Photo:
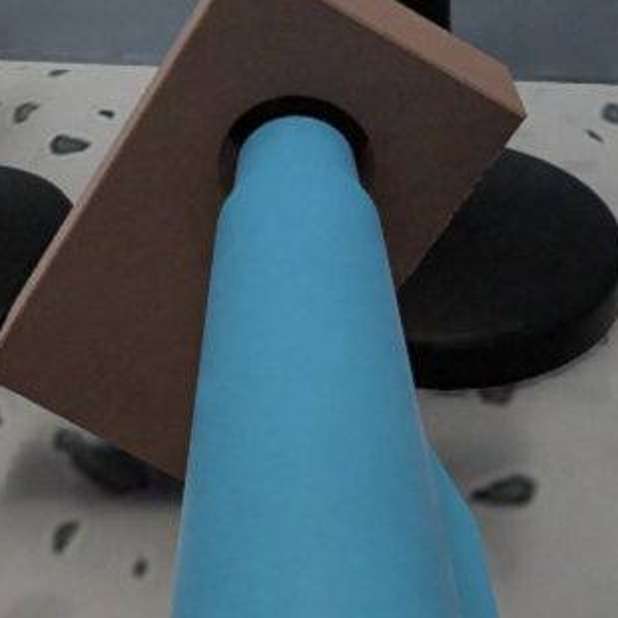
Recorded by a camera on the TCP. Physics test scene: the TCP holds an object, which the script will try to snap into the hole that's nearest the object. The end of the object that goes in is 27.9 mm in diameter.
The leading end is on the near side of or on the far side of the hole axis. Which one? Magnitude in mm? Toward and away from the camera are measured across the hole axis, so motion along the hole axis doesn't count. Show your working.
Leading end at [295, 163], hole at [296, 167]
Gap along the axis ≈ 1.2 mm
Pushed straight in, it lands at [295, 159]
Its miss has a component of 7.9 px to the near side
Scale that way ≈ 4.56 px/mm
Offset = 7.9 / 4.56 = 1.7 mm
Answer: 1.7 mm to the near side
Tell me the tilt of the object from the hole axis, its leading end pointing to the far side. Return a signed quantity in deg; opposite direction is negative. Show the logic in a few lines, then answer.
Leading end at [295, 163]
50 mm back along its center line: [303, 352]
If it were straight, that would be at [284, 327]
The difference has a component of 24.3 px to the far side
At about 5.73 px/mm, that's 24.3 / 5.73 = 4.2 mm
Its back end leans asin(4.2 / 50) = 5° that way, so its leading end points to the near side
Answer: -5
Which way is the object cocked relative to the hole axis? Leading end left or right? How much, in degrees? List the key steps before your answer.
Leading end at [295, 163]
50 mm back along its center line: [303, 352]
If it were straight, that would be at [284, 327]
The difference has a component of 20.8 px right
At about 6.7 px/mm, that's 20.8 / 6.7 = 3.1 mm
Its back end leans asin(3.1 / 50) = 4° that way, so its leading end points left
Answer: 4° left
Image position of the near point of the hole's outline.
[301, 95]
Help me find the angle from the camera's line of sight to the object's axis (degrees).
34
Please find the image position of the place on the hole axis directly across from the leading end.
[296, 170]
